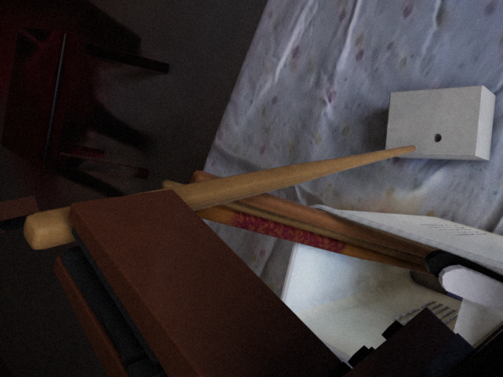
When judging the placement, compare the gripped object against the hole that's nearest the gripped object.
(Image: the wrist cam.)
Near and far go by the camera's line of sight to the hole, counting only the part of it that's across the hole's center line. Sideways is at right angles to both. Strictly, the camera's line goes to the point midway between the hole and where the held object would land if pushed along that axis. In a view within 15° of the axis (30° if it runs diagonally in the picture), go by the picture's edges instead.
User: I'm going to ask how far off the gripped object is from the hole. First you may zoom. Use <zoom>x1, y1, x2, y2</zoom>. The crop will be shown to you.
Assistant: <zoom>380, 110, 480, 210</zoom>
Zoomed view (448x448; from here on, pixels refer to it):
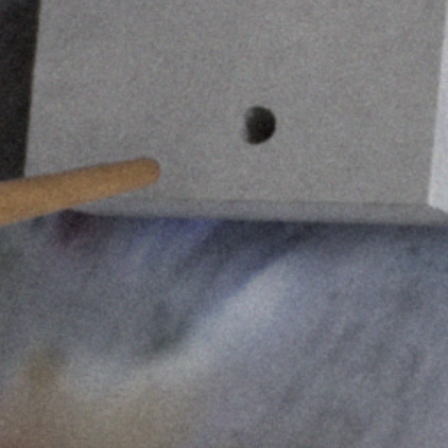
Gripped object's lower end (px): (148, 171)
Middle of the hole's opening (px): (256, 125)
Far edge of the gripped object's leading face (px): (134, 166)
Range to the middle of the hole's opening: 33.6 cm
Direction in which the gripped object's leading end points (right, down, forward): [0.62, -0.15, 0.77]
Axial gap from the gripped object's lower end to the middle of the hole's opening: 33.5 mm
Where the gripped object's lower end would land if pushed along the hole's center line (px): (230, 196)
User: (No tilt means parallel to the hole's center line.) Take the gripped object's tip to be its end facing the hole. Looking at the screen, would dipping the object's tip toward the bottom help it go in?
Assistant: Yes
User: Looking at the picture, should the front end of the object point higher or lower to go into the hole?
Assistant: lower
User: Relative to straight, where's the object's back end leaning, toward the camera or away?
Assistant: It's leaning toward the camera.
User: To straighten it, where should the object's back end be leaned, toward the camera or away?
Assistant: It should be leaned away from the camera.
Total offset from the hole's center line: 11.6 mm
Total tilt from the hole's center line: 12°
